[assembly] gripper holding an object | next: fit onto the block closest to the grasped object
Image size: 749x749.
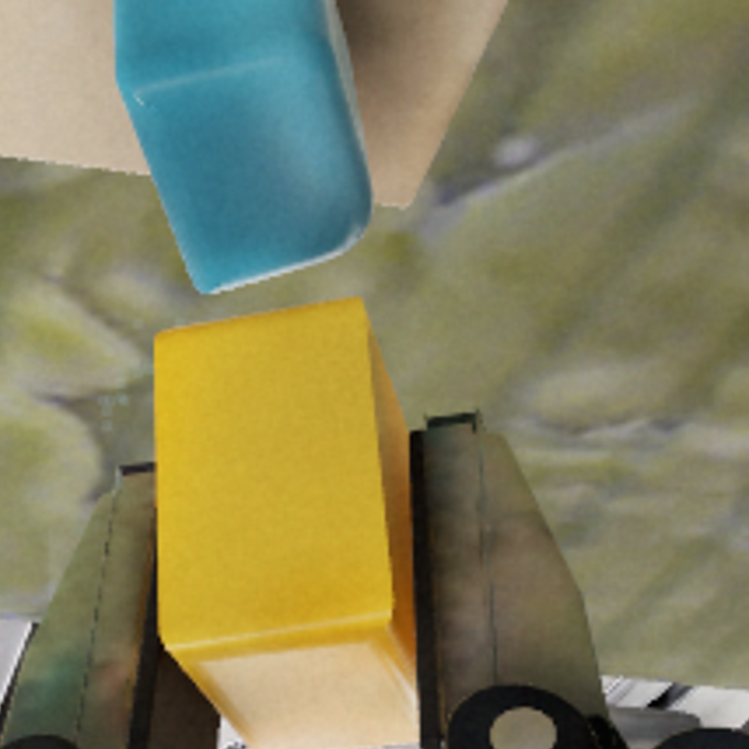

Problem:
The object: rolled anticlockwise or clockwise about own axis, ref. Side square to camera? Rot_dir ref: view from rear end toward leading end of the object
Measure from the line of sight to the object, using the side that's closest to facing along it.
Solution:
anticlockwise

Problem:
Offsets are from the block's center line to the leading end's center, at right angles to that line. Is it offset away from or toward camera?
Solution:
Away

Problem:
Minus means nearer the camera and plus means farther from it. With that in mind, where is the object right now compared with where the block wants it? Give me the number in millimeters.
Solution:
+12 mm

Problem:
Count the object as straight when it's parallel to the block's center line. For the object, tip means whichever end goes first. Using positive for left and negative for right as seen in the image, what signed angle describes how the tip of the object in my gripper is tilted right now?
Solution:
-2.2°

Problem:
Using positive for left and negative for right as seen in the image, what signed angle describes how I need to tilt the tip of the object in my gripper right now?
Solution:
2.2°

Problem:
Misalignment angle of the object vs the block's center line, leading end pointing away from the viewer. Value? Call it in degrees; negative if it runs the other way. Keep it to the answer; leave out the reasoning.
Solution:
-7.2

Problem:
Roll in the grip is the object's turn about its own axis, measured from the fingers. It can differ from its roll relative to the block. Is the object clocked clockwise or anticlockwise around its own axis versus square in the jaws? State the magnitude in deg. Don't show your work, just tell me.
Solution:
0.4° clockwise

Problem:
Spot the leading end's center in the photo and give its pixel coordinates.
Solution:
(293, 395)

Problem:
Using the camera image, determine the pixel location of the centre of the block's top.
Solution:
(258, 187)

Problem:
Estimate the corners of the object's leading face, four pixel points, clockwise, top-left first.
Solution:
(146, 325), (359, 284), (419, 454), (241, 482)

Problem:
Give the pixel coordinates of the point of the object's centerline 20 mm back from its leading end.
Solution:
(306, 584)

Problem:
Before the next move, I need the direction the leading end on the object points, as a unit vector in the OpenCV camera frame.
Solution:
[-0.03, -0.89, 0.46]

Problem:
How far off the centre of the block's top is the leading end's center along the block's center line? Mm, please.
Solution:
16 mm

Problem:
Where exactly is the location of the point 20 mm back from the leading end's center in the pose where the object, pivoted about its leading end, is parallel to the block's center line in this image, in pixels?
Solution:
(313, 571)

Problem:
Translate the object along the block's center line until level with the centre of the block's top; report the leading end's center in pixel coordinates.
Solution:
(279, 271)

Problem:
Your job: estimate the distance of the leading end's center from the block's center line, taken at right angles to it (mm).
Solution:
12
